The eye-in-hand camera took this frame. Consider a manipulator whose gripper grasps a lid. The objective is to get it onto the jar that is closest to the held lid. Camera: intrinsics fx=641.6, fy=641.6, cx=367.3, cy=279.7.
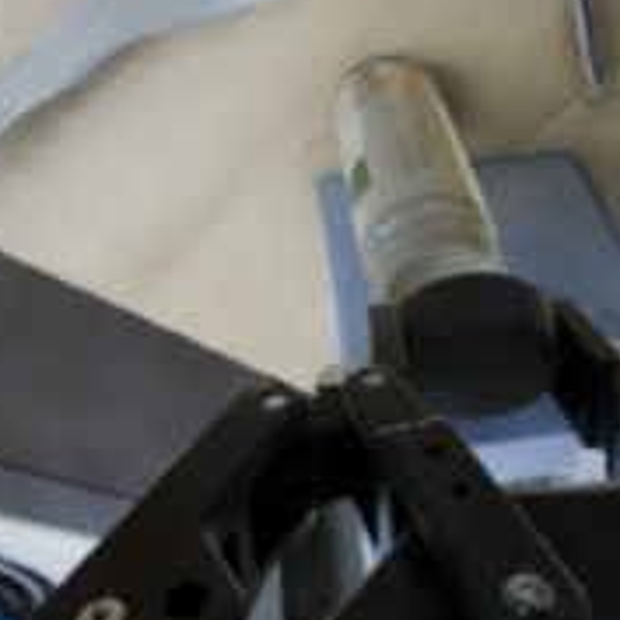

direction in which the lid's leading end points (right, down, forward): [-0.02, -0.74, 0.68]
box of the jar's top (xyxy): [375, 245, 508, 340]

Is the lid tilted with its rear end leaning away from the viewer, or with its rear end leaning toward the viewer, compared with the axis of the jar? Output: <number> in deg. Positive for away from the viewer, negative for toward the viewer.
1
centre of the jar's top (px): [442, 296]
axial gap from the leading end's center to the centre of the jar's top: 1.2 cm
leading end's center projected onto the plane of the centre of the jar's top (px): [458, 294]
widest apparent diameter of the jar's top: 135 px
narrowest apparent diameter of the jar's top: 90 px

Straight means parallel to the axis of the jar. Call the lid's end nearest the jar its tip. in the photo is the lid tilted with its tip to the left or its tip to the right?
right

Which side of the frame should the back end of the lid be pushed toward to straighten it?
Right
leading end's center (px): [469, 326]
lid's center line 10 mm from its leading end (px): [474, 358]
